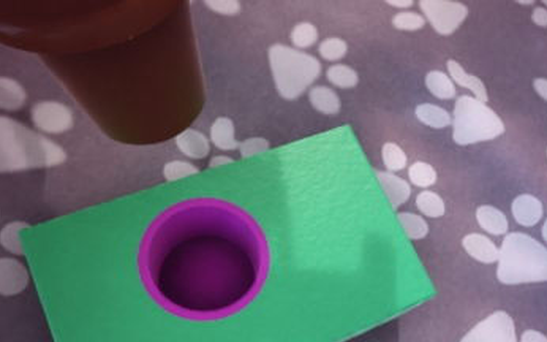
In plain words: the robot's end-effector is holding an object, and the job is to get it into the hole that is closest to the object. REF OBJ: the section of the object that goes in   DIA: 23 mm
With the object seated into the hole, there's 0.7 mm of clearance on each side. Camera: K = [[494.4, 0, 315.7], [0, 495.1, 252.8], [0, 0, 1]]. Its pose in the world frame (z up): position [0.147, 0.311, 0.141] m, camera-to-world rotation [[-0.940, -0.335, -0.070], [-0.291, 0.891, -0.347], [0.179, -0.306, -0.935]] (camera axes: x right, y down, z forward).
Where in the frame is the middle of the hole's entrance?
(205, 256)

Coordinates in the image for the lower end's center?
(151, 102)

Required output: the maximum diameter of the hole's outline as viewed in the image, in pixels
113 px

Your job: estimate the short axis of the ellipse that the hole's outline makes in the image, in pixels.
105 px

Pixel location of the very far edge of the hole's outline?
(196, 206)

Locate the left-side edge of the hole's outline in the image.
(148, 266)

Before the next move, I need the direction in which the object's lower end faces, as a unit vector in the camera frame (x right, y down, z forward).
[0.02, 0.40, 0.92]

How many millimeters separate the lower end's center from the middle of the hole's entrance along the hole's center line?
30 mm

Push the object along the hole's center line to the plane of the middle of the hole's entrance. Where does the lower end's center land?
(168, 179)

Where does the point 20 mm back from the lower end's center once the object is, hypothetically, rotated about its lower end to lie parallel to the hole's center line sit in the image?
(131, 16)

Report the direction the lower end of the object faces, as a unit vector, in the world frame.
[-0.22, 0.03, -0.98]

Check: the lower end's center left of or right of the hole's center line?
Left

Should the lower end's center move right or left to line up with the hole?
Right

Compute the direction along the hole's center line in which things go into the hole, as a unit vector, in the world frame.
[0.00, 0.00, -1.00]

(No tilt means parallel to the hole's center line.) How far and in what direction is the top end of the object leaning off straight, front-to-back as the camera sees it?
8° away from the camera

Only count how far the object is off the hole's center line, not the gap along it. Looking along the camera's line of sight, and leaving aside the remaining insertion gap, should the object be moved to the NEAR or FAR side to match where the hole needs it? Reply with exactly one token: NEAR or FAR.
NEAR

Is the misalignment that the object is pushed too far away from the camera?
Yes

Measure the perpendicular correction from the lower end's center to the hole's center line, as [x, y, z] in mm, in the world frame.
[-14.5, 14.5, 0.0]

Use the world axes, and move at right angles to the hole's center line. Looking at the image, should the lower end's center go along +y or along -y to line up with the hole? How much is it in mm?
+y, 15 mm

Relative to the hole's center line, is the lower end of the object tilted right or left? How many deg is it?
Right, 10°

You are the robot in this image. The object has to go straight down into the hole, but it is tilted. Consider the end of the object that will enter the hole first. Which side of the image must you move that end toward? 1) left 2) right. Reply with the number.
1

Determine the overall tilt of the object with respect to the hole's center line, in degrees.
13°
